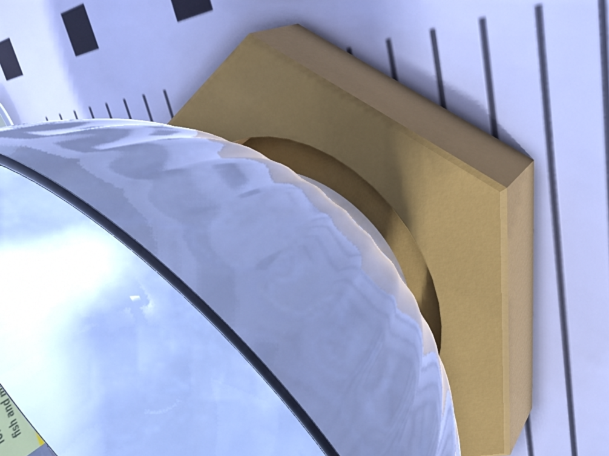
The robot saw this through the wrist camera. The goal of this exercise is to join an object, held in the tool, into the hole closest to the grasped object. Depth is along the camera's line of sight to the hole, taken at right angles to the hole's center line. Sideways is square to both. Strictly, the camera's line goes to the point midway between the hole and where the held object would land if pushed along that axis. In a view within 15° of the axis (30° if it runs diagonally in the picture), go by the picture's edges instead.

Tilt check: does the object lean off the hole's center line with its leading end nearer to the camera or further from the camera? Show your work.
If it were straight, the object would be seen about 46° from end-on
It's seen about 53° from end-on
Its rear end leans 53 - 46 = 7° further from the camera, so its leading end points nearer to the camera
So: Nearer
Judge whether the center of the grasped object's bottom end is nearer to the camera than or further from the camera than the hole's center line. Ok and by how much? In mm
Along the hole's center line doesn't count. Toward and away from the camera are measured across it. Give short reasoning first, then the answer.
Leading end at (307, 272), hole at (293, 290)
Gap along the axis ≈ 6.2 mm
Pushed straight in, it lands at (322, 261)
Its miss has a component of 40.6 px nearer to the camera
Scale that way ≈ 2.68 px/mm
Offset = 40.6 / 2.68 = 15.1 mm
So: Nearer, 15.1 mm
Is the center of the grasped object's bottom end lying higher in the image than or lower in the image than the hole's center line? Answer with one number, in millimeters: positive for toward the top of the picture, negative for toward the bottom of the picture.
1.3
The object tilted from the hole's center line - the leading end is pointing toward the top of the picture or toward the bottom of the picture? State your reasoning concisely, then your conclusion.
Leading end at (307, 272)
50 mm back along its center line: (149, 426)
If it were straight, that would be at (141, 398)
The difference has a component of 27.0 px toward the bottom of the picture
At about 5.65 px/mm, that's 27.0 / 5.65 = 4.8 mm
Its rear end leans asin(4.8 / 50) = 6° that way, so its leading end points toward the top of the picture
So: Up
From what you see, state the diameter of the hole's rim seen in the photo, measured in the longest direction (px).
320 px
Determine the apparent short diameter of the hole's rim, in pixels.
216 px
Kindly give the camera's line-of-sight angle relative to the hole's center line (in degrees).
49 deg
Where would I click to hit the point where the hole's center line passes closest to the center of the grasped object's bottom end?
(278, 301)
